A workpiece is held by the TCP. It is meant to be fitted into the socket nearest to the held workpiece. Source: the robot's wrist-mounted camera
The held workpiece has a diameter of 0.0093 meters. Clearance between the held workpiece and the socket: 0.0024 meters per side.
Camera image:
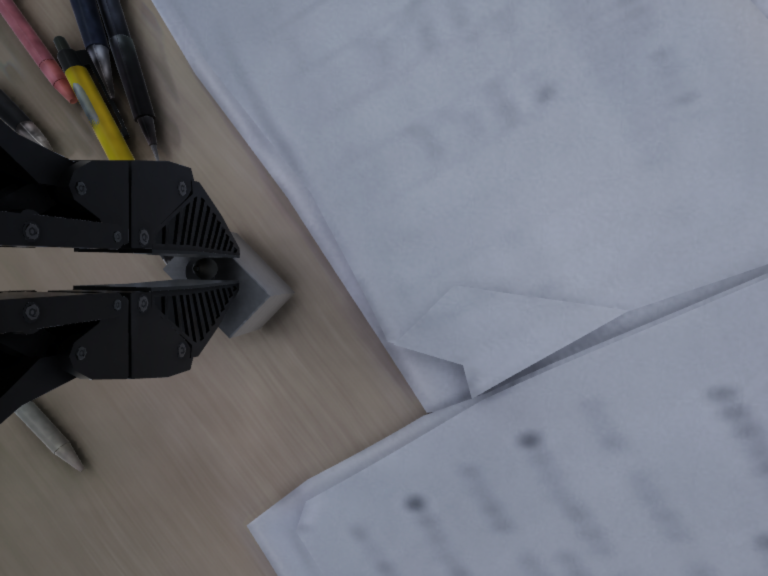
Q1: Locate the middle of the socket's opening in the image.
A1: x=200, y=272

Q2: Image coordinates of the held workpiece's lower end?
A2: x=206, y=268

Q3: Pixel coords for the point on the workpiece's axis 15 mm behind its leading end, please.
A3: x=199, y=268

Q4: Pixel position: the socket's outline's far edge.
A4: x=185, y=271

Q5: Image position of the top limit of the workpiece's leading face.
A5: x=206, y=257

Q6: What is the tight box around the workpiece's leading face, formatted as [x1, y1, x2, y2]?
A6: [195, 257, 217, 279]

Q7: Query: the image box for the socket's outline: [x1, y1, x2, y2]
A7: [185, 256, 215, 288]

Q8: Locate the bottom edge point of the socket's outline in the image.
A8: x=200, y=288

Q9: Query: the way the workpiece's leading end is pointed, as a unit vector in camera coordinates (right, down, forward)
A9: [-0.17, -0.04, 0.98]

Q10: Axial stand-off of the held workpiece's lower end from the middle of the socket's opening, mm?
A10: 1.7 mm

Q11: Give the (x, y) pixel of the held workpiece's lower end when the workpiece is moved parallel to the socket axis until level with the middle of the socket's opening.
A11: x=208, y=268

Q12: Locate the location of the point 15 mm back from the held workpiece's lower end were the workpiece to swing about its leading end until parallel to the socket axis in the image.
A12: x=188, y=268

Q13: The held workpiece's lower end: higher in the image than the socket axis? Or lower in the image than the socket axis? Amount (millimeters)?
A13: 1.5 mm higher

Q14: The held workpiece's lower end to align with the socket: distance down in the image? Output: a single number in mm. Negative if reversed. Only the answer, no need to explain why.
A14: 1.5

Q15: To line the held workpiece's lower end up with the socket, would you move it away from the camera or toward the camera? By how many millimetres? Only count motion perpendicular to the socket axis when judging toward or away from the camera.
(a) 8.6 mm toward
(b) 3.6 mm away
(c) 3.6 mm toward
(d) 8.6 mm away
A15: b

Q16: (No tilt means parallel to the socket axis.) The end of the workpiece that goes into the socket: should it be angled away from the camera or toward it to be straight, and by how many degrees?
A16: Toward the camera, 16.1°
